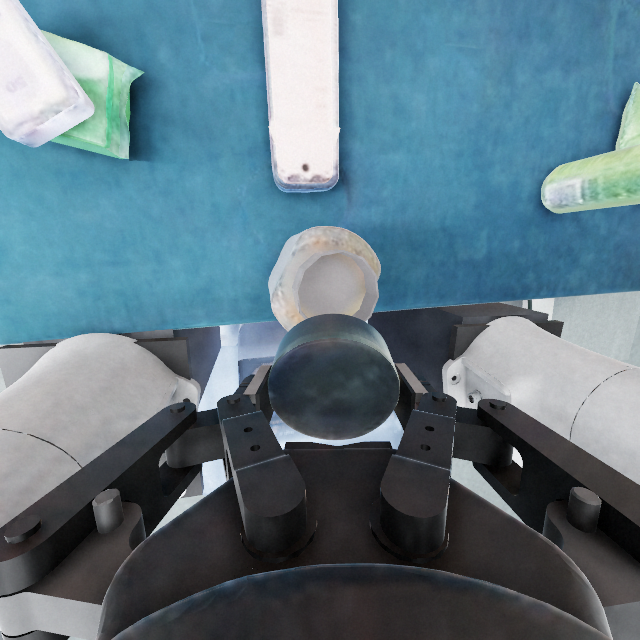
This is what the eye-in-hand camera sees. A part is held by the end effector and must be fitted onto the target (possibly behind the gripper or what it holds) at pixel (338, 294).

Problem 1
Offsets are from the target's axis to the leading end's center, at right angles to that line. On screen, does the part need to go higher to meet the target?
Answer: Yes

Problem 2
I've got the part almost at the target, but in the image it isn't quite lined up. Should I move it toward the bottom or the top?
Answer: top

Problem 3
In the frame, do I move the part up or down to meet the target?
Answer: up

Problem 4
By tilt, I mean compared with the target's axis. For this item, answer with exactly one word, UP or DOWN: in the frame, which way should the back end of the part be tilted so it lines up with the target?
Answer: UP

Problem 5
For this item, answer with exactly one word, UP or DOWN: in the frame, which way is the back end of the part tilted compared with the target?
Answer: DOWN

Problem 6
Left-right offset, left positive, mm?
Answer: 12.7 mm

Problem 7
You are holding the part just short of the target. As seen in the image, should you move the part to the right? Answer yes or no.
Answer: Yes

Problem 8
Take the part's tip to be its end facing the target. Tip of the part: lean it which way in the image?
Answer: Left

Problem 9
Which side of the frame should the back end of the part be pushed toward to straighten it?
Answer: Right
